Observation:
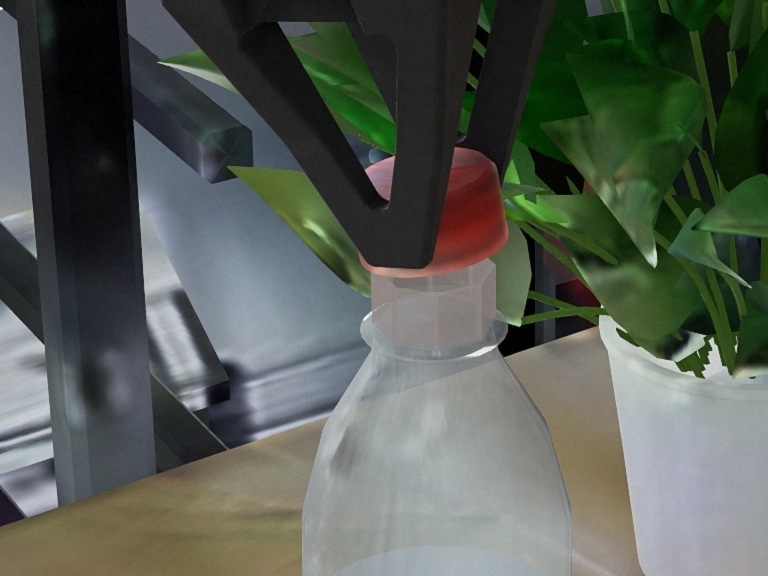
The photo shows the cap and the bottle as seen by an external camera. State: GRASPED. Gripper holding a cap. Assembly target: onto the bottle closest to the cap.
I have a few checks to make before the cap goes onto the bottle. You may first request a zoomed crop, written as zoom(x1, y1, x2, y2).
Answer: zoom(330, 160, 550, 380)
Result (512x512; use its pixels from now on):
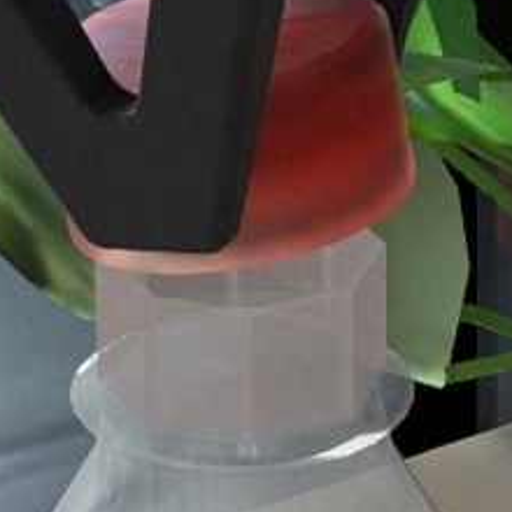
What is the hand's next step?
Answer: Tilt the cap's top 9 degrees to the right and 4 degrees toward the viewer, pivoting on its leading end. Then guide it straight on.
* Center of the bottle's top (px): (241, 248)
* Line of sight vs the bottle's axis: 63 degrees
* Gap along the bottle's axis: 5.2 mm
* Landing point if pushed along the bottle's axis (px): (242, 250)
